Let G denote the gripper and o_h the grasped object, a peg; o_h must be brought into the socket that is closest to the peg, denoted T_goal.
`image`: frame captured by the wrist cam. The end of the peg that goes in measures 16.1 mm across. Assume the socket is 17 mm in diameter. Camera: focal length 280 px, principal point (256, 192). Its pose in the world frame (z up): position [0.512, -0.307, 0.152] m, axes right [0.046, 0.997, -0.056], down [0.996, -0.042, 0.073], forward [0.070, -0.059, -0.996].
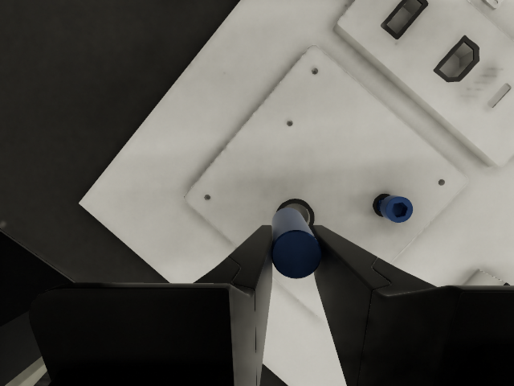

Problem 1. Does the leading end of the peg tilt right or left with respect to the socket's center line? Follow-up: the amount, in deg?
0°
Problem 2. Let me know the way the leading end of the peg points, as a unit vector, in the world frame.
[-0.01, 0.00, -1.00]
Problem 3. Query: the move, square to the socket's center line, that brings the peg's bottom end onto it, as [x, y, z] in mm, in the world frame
[0.8, 4.7, 0.0]
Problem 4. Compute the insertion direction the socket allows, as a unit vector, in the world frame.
[0.00, 0.00, -1.00]
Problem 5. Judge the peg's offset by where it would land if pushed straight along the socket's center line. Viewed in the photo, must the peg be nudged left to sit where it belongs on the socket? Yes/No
No
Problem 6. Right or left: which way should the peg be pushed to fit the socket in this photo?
It should be pushed to the right.
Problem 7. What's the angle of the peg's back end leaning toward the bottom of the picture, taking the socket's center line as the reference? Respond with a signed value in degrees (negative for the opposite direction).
1
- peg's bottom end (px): (287, 223)
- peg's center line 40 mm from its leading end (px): (293, 245)
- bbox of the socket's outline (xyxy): [279, 203, 310, 233]
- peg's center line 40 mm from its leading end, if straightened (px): (293, 244)
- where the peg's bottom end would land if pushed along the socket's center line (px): (286, 217)
